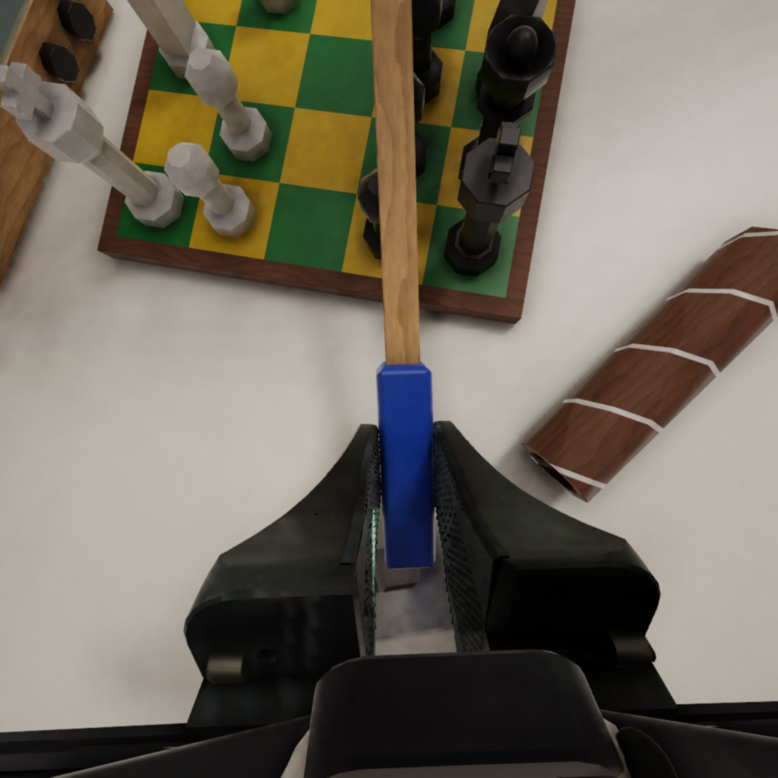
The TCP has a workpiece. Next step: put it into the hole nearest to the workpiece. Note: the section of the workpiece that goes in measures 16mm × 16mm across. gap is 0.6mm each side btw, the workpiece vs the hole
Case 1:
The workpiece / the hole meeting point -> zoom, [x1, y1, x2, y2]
[270, 390, 550, 670]
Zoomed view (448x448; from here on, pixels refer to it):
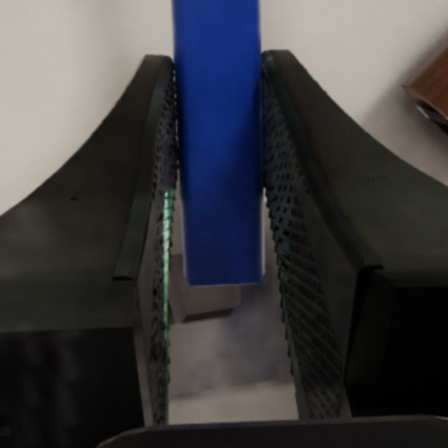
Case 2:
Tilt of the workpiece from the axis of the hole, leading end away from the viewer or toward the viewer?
Toward
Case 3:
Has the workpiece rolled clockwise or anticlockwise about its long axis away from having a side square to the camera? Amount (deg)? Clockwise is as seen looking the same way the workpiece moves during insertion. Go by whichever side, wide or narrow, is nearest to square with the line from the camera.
Anticlockwise, 3°
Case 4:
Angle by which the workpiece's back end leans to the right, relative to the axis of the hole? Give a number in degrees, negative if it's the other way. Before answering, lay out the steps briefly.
Leading end at (222, 267)
50 mm back along its center line: (215, 35)
If it were straight, that would be at (173, 63)
The difference has a component of 50.6 px to the right
At about 5.48 px/mm, that's 50.6 / 5.48 = 9.2 mm
Its back end leans asin(9.2 / 50) = 11° that way, so its leading end points to the left
So: +11
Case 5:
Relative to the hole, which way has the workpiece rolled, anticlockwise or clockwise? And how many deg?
Anticlockwise, 2°
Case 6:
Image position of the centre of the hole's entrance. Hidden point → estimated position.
(197, 283)
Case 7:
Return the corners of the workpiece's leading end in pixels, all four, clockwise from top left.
(188, 248), (252, 245), (261, 288), (189, 292)
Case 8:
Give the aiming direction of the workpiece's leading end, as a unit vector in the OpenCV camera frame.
[0.04, 0.98, 0.21]
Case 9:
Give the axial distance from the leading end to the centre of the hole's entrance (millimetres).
3.3 mm
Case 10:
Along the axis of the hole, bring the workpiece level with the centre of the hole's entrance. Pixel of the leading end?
(225, 279)
